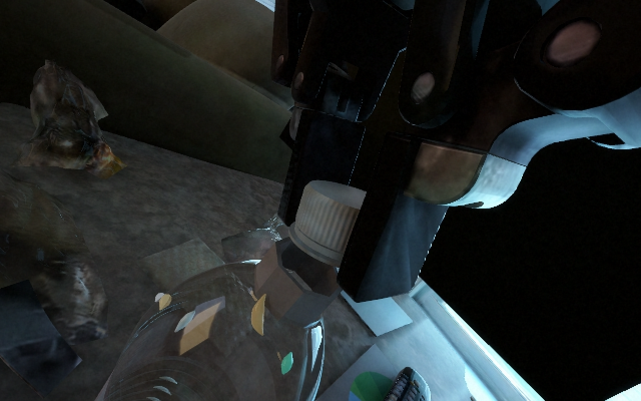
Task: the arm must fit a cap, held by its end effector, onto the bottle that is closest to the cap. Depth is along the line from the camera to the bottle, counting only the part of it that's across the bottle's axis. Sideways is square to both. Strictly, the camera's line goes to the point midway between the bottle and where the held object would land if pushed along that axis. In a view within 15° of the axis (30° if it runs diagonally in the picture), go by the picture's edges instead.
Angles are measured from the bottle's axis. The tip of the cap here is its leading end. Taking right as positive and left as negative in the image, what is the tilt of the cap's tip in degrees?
20.4°

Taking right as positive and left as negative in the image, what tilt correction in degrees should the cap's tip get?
-20.4°

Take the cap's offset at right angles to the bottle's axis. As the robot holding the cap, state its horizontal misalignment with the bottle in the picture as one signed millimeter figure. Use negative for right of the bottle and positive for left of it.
-2.0 mm

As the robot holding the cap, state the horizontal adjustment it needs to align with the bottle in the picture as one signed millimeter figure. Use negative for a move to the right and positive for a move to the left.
+2.0 mm

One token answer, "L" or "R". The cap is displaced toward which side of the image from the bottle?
R

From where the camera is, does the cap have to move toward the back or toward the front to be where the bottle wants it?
front

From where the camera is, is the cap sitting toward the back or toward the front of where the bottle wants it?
back
